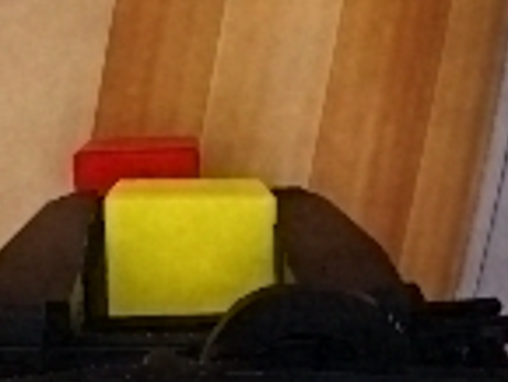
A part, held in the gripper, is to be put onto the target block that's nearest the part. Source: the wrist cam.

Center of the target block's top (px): [137, 212]
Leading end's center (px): [189, 249]
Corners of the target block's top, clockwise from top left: [71, 152], [198, 147], [203, 269], [79, 274]
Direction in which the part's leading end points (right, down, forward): [-0.08, -0.07, 0.99]
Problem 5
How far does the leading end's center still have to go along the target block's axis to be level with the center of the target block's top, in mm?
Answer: Hard to tell from nearly end-on: probably 19 to 41 mm. A look from the side would settle it.
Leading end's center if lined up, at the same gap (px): [130, 236]
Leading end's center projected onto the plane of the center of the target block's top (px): [188, 223]
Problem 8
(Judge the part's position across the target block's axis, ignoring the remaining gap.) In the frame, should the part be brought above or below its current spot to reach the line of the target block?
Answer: Above
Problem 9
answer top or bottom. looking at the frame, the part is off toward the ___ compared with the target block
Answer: bottom
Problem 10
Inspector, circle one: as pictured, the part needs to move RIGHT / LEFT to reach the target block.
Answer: Left
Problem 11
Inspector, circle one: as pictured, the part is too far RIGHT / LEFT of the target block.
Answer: Right
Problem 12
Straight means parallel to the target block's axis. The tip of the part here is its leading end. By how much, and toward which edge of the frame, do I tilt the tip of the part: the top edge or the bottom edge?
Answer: 4° toward the top edge
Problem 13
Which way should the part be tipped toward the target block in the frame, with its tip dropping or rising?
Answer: rising
